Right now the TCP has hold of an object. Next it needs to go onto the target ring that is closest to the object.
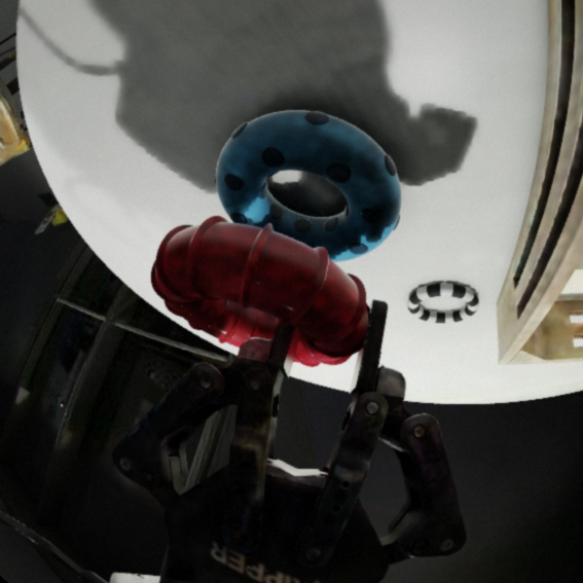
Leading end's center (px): [268, 277]
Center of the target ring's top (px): [298, 218]
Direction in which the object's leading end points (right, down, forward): [0.24, -0.81, 0.54]
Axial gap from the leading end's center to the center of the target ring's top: 3.10 cm
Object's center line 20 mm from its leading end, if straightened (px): [254, 316]
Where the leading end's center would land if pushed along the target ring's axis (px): [286, 225]

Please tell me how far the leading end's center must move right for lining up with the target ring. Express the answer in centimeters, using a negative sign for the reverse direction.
0.46

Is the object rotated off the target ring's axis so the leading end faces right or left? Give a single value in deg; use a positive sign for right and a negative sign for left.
1

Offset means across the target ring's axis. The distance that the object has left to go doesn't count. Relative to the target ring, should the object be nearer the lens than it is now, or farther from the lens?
Nearer

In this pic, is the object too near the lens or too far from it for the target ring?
Too far
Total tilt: 1°
